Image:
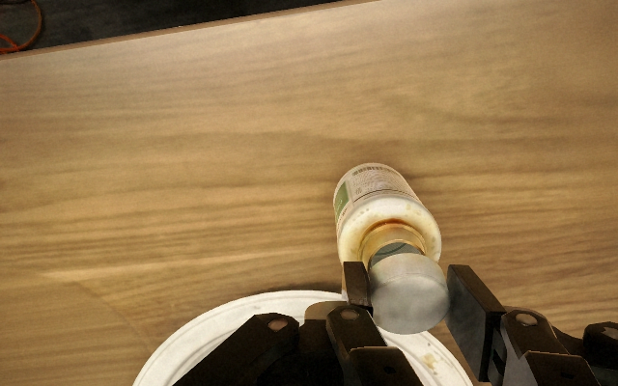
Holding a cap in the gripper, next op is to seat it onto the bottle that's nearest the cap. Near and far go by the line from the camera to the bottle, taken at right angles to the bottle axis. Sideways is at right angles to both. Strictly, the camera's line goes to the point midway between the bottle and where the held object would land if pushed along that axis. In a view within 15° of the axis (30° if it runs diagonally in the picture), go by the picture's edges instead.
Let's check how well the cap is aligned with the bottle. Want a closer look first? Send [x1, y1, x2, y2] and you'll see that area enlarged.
[340, 200, 470, 330]
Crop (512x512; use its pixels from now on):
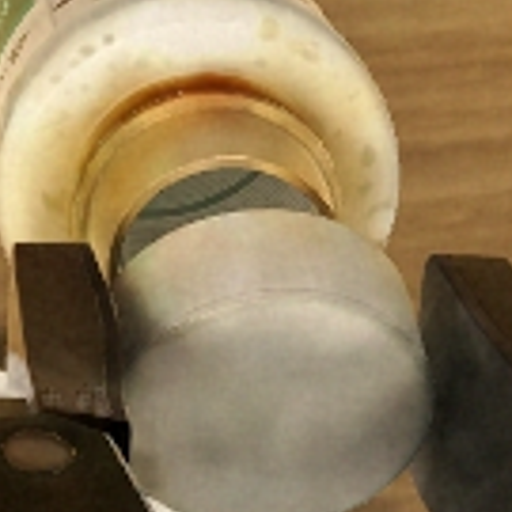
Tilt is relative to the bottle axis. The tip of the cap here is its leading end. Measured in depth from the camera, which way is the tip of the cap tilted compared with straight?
Toward the camera
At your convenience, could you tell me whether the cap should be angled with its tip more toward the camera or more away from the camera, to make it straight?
Away
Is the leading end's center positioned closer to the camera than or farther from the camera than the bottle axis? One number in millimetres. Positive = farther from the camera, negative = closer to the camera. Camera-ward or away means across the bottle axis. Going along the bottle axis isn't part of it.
2
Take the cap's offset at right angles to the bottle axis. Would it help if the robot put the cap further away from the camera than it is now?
No
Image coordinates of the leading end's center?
(249, 330)
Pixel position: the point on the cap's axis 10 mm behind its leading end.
(270, 410)
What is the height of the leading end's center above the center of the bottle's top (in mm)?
9
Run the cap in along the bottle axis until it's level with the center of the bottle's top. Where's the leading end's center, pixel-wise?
(233, 286)
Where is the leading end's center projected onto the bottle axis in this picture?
(244, 312)
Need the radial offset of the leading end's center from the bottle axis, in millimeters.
2
